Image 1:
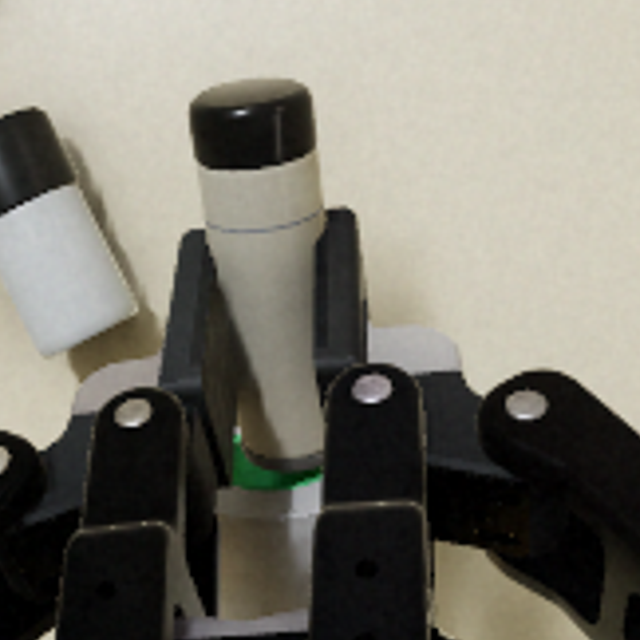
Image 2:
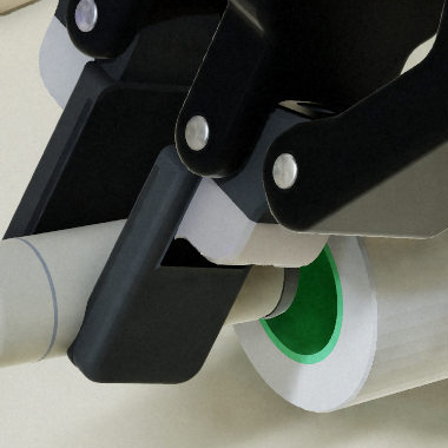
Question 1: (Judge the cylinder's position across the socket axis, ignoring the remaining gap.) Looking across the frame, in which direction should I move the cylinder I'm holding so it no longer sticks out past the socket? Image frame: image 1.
To the left.
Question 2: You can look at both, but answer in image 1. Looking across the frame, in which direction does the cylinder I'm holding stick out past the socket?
To the right.
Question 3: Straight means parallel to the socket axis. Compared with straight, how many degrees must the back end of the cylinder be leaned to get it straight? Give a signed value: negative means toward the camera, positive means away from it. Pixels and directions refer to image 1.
+2°
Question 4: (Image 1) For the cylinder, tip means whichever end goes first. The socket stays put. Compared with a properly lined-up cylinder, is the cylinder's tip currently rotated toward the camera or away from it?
The tip is rotated 2° away from the camera.
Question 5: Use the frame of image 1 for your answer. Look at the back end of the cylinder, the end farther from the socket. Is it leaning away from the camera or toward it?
Toward it
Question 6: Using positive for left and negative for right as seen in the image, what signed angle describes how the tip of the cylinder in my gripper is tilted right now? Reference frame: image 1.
3°
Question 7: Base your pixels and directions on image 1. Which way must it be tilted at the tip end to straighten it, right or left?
right
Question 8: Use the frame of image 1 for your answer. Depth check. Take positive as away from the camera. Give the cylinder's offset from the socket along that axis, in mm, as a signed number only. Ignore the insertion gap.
-5.0
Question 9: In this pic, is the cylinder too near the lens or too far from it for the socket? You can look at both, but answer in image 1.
Too near
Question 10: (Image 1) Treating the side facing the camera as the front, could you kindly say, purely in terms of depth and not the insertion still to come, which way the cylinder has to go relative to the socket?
Toward the back
